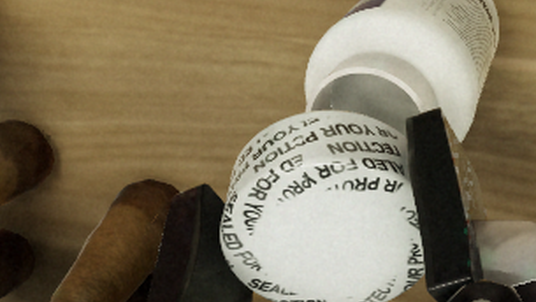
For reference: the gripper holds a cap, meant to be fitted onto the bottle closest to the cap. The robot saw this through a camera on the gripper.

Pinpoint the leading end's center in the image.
[328, 181]

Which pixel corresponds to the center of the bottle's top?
[366, 128]

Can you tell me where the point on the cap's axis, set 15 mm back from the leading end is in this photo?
[327, 239]

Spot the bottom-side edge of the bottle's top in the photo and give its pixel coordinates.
[366, 187]

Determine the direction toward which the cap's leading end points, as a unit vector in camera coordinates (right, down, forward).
[-0.02, -0.54, 0.84]

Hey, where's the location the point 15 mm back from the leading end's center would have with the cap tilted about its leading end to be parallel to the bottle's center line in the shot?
[302, 222]

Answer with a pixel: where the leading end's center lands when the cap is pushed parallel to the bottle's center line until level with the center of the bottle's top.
[372, 113]

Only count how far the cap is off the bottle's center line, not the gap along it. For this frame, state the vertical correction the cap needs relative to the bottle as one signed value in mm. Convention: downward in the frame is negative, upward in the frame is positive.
-4 mm

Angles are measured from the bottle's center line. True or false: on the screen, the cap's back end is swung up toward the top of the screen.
False

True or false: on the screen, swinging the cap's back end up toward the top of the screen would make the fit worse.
False

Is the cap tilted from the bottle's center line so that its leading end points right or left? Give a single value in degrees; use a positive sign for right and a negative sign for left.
-17

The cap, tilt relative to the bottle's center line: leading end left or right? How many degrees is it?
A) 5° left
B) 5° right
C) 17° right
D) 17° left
D

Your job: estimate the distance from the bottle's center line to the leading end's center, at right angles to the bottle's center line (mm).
4 mm
